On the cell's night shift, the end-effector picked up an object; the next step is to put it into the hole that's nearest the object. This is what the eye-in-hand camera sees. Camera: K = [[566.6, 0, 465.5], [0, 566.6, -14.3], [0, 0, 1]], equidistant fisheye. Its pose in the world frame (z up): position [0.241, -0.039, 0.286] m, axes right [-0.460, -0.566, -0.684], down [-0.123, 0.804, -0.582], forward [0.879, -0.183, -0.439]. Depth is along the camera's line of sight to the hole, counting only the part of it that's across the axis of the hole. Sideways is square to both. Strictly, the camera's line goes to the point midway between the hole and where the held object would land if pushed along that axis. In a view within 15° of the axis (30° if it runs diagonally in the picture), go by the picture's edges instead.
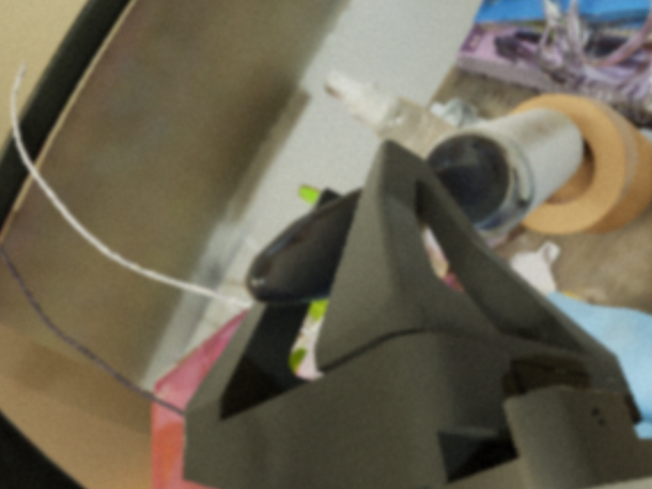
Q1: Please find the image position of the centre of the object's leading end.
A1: [543, 148]

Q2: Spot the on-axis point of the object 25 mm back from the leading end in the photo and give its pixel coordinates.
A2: [530, 155]

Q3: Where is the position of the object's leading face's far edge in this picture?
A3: [506, 158]

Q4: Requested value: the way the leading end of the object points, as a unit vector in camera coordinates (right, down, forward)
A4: [0.36, 0.14, 0.92]

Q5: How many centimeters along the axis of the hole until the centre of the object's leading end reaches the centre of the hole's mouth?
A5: Can't tell exactly at this size: probably 0 to 2.2 cm. A closer look would settle it.

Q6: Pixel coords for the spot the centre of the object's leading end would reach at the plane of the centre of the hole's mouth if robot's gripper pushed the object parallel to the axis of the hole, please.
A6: [547, 147]

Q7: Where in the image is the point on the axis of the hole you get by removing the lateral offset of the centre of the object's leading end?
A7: [550, 166]

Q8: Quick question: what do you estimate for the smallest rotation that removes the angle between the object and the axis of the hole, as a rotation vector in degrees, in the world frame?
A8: [2, 5, 0]

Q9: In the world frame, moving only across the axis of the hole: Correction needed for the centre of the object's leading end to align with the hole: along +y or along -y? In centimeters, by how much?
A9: 0.6 cm +y

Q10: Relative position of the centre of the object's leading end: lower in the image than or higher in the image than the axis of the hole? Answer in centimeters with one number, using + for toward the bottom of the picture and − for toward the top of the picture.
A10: -1.0

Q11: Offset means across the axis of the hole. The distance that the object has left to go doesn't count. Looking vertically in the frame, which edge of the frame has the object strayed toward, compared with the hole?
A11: The top edge

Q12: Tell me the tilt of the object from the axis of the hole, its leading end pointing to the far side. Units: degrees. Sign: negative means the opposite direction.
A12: +2

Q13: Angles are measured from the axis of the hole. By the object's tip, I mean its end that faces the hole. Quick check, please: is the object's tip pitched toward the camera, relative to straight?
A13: No

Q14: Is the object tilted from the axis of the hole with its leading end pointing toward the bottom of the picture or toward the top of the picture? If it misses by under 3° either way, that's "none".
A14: up

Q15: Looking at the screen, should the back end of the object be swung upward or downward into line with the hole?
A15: upward

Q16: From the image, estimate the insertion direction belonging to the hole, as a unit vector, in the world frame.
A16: [0.56, -0.24, -0.79]

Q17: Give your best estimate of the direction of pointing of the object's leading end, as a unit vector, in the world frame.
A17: [0.63, -0.26, -0.73]
